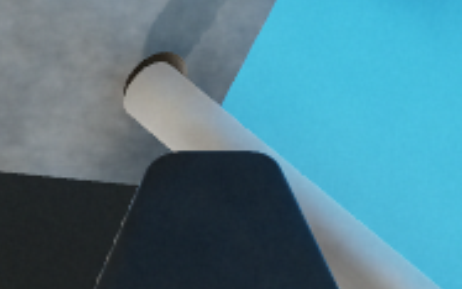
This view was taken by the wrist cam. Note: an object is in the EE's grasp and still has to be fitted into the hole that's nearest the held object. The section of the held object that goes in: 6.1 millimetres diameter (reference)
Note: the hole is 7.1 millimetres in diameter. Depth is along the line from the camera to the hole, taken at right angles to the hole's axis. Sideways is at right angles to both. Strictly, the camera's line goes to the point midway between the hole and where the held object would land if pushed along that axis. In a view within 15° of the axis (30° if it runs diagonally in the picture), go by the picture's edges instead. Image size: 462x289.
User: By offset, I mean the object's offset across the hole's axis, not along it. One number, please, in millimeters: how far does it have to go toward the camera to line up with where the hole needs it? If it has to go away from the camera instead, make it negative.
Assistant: -2 mm
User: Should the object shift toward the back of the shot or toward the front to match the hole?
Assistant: Toward the back
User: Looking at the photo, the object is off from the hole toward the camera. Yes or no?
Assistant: Yes
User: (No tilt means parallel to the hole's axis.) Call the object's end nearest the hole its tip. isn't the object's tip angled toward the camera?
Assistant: yes
